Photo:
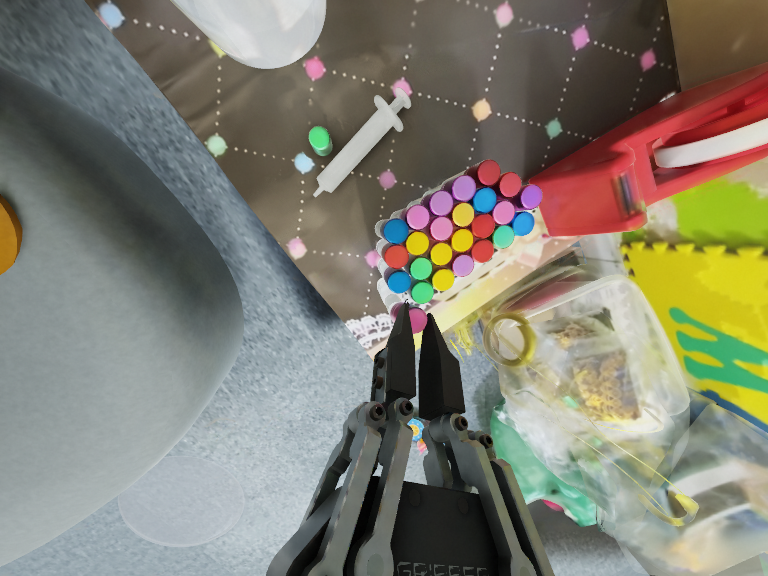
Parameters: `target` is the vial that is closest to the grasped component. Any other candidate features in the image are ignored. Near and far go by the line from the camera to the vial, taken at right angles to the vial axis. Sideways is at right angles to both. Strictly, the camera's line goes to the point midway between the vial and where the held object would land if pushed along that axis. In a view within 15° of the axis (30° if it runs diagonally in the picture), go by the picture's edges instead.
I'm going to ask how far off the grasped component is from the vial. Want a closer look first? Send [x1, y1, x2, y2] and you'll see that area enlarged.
[350, 270, 450, 370]
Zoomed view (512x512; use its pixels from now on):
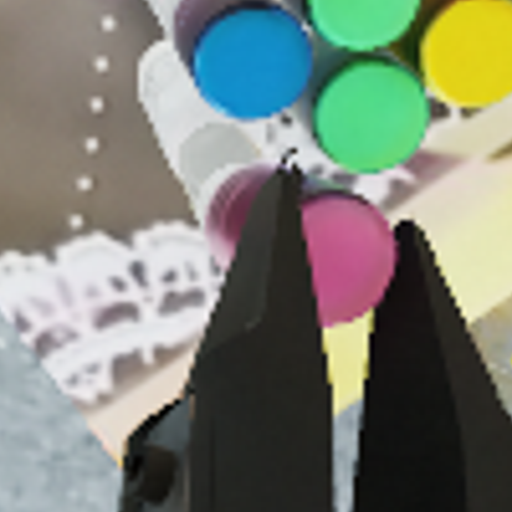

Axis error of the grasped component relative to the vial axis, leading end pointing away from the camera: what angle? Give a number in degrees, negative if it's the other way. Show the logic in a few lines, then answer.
Leading end at [263, 221]
20 mm back along its center line: [323, 254]
If it were straight, that would be at [294, 276]
The difference has a component of 4.2 px closer to the camera
At about 7.62 px/mm, that's 4.2 / 7.62 = 0.6 mm
Its back end leans asin(0.6 / 20) = 2° that way, so its leading end points farther from the camera
Answer: +2

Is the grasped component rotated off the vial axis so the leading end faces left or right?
left

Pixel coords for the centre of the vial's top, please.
[241, 206]

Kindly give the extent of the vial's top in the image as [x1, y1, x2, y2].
[196, 163, 285, 248]

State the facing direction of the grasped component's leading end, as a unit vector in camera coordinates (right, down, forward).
[-0.30, -0.11, 0.95]

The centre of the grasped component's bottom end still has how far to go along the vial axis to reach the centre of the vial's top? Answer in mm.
5.2 mm

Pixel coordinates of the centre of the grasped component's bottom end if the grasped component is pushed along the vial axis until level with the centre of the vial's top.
[256, 208]
